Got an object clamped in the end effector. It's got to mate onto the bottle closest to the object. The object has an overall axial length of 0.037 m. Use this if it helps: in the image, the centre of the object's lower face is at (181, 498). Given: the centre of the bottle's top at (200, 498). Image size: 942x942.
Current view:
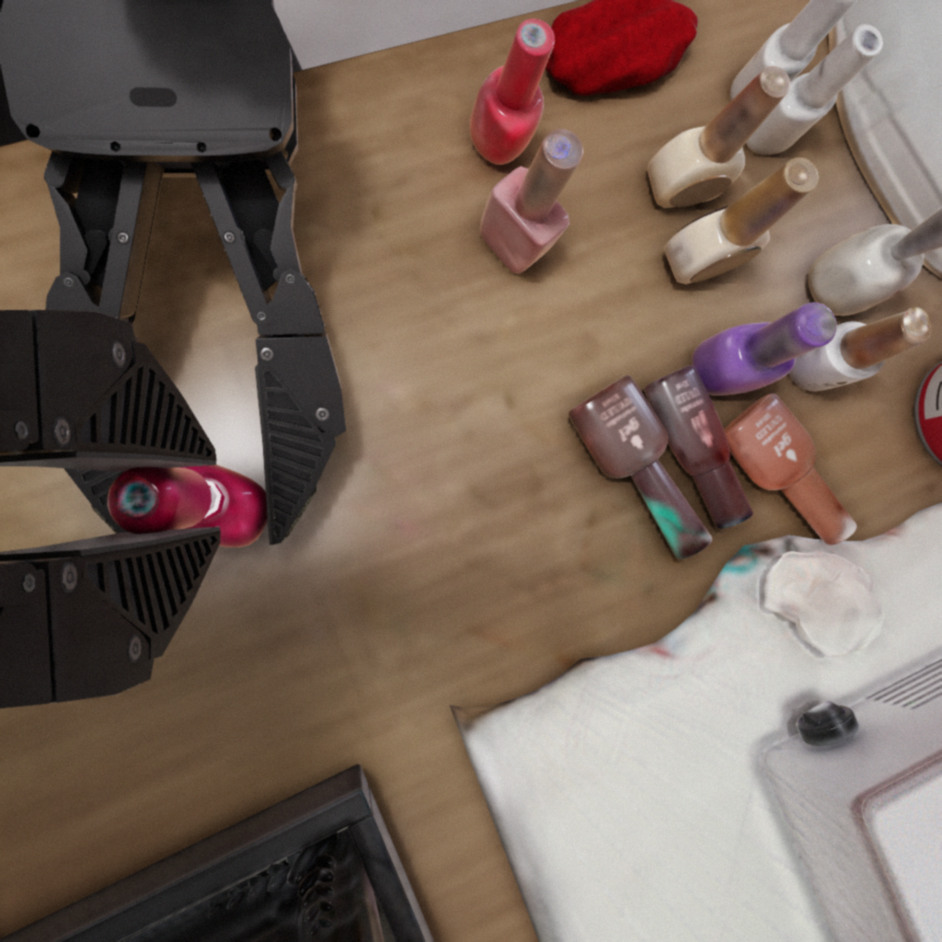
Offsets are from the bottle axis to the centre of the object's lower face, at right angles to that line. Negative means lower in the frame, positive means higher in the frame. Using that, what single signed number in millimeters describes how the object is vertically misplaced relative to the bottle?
-2.3 mm
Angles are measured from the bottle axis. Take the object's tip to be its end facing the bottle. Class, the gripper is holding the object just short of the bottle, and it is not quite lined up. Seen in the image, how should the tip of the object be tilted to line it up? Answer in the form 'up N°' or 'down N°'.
down 5°
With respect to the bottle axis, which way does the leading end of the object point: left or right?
Right
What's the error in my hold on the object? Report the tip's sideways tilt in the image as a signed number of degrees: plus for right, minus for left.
5°
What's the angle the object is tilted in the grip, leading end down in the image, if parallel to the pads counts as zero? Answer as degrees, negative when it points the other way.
0
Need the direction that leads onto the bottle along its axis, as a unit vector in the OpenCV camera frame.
[-0.17, 0.10, 0.98]
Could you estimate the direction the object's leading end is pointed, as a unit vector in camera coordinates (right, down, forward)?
[-0.09, 0.02, 1.00]
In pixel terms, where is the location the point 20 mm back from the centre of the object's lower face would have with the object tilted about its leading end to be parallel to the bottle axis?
(166, 493)
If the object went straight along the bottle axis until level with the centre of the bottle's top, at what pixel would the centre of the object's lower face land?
(200, 505)
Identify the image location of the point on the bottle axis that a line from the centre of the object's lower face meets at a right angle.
(180, 490)
